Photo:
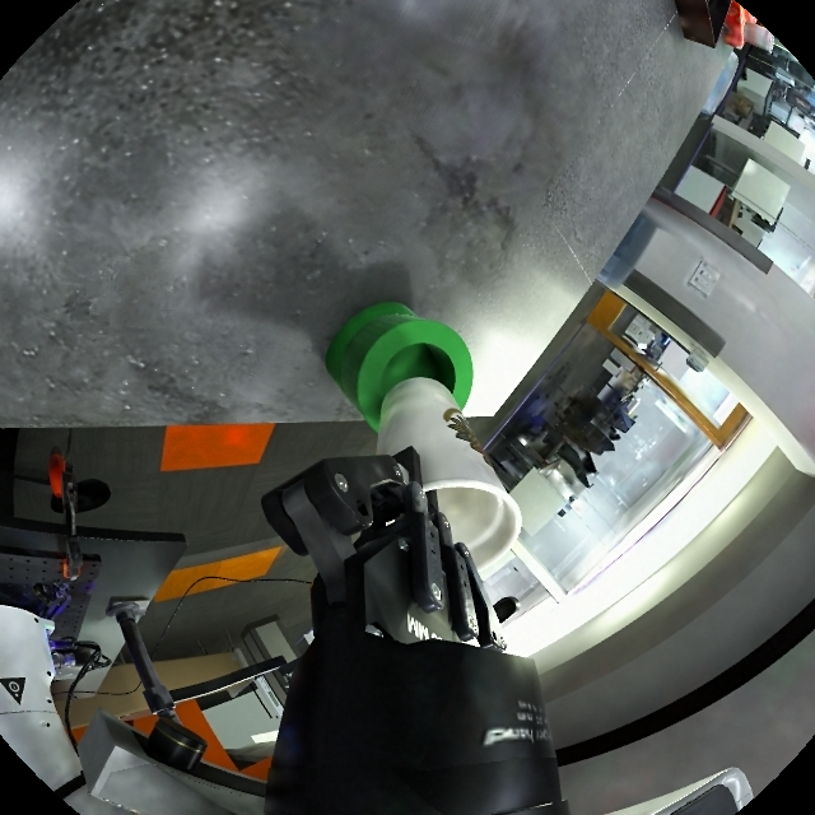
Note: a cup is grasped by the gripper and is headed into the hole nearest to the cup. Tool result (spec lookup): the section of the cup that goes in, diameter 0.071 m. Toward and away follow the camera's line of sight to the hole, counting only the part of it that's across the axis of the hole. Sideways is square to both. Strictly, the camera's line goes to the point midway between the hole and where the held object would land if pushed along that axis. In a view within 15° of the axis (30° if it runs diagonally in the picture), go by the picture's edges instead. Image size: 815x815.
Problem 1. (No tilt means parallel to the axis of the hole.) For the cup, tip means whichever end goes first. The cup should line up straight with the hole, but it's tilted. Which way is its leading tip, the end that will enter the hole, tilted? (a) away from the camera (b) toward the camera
a
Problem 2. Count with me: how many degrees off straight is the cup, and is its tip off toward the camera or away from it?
9 degrees, away from the camera.
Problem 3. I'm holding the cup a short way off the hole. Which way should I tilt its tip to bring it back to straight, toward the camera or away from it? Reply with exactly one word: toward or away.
toward
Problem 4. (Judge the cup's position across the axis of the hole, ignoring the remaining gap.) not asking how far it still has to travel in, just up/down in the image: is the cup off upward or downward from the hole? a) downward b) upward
a
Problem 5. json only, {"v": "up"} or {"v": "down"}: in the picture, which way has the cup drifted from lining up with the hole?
{"v": "down"}
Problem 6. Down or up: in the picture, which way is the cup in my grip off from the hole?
down
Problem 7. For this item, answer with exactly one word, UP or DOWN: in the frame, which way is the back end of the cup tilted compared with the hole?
DOWN
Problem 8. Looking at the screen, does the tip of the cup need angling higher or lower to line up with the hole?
Lower
